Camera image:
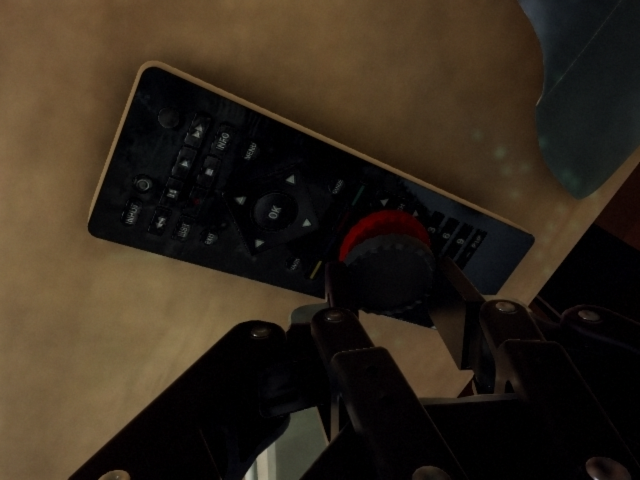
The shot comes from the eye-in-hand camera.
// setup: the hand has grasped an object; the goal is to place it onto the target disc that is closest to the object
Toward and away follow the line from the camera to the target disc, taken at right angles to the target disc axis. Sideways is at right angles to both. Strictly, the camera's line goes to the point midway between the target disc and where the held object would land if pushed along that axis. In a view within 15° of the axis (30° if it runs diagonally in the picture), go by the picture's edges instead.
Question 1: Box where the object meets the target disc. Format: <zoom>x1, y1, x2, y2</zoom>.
<zoom>240, 140, 450, 350</zoom>
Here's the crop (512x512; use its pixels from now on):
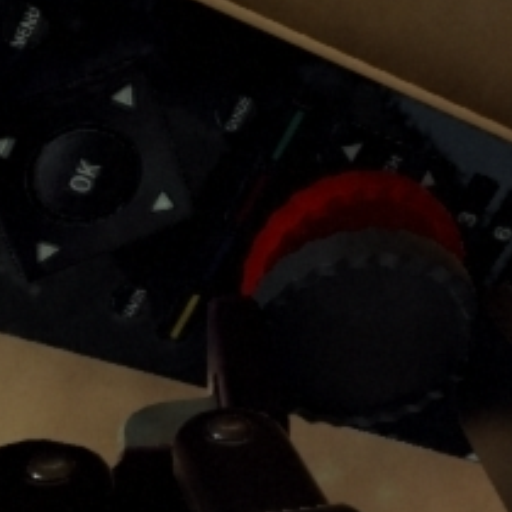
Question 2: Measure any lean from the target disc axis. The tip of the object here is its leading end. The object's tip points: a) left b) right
b
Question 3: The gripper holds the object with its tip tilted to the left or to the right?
The tip is tilted to the right.
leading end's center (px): (358, 316)
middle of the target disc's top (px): (362, 288)
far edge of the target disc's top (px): (411, 354)
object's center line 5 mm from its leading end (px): (363, 340)
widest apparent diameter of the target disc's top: 228 px
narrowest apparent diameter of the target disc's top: 173 px
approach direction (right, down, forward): [-0.28, -0.49, 0.82]
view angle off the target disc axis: 41 degrees
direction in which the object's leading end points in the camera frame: [-0.06, -0.63, 0.77]
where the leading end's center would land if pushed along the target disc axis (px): (342, 295)
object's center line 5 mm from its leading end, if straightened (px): (372, 335)
